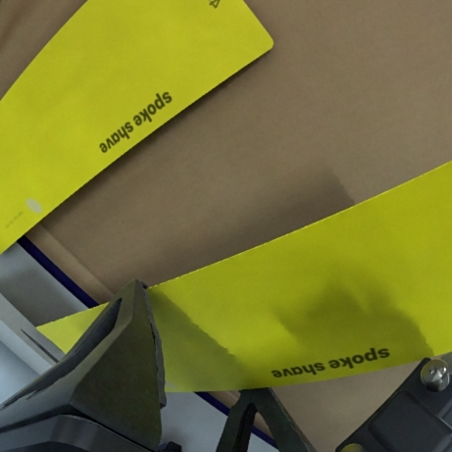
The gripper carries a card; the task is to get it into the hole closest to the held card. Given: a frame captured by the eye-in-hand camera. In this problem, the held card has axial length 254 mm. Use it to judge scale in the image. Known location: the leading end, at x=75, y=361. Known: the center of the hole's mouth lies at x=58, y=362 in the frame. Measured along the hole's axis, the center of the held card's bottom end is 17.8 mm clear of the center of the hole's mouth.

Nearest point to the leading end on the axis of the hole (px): x=70, y=362
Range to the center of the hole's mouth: 27.4 cm
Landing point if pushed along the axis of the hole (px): x=63, y=362
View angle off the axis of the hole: 28°
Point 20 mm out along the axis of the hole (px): x=71, y=361

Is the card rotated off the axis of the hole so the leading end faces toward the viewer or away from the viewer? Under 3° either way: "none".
Away

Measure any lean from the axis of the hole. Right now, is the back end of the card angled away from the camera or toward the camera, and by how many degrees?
Toward the camera, 6 degrees
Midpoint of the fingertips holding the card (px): x=200, y=345

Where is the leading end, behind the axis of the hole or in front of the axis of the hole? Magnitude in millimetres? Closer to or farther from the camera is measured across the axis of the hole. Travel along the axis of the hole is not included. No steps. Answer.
Behind, 4 mm
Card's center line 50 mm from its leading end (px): x=110, y=358
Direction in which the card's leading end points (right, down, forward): [-0.63, 0.37, 0.69]
